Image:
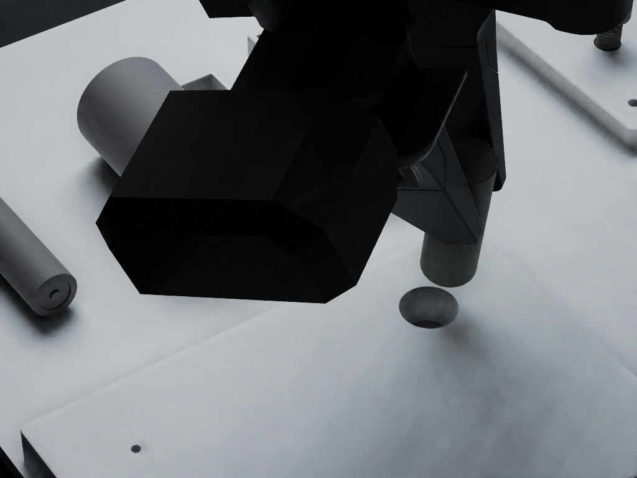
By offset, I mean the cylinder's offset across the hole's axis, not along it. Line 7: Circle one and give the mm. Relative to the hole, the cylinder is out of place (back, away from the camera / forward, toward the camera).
Back, away from the camera, 5 mm

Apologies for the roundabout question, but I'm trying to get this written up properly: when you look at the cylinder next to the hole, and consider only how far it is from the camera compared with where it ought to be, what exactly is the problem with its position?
It's too far from the camera

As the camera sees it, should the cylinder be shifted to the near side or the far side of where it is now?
the near side

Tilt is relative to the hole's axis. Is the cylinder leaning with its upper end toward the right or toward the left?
Its upper end is leaning toward the right.

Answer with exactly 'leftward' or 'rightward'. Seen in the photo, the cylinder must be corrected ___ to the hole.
leftward

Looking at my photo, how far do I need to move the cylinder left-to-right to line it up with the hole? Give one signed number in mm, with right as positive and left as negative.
-5 mm

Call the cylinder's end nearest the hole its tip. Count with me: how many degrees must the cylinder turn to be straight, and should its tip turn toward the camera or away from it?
12.1 degrees, toward the camera.
